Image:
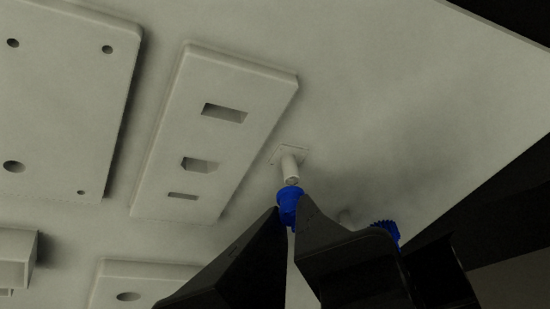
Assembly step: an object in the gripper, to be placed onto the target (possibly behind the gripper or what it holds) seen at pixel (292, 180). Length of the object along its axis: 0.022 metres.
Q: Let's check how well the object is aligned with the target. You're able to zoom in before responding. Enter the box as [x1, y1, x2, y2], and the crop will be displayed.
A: [240, 150, 340, 250]
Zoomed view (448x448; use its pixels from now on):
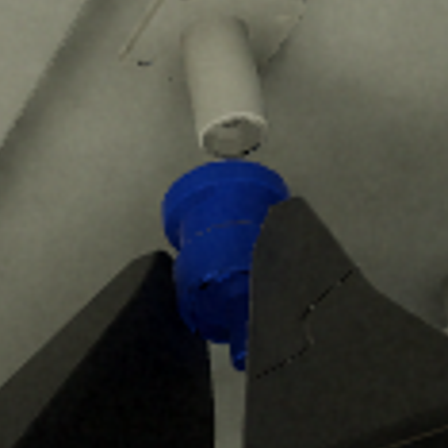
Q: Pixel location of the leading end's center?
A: (225, 201)
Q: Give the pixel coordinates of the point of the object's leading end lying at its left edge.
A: (161, 212)
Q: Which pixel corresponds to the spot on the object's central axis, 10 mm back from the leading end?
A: (235, 271)
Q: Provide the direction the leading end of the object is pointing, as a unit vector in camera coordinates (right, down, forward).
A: [-0.08, -0.68, 0.73]
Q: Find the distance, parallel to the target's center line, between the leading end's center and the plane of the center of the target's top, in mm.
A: 8.1 mm
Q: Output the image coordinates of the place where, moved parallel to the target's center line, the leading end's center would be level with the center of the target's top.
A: (214, 143)
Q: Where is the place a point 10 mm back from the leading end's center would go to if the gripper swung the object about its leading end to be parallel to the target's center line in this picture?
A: (240, 277)
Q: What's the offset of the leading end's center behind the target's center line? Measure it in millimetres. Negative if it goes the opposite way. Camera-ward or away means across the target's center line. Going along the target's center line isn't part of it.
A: +0.3
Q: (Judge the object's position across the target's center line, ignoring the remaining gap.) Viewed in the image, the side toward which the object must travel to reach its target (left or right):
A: Right
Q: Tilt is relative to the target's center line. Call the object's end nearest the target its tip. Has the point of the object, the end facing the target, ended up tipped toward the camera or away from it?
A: Away from it
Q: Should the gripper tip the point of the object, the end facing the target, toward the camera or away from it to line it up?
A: Toward the camera
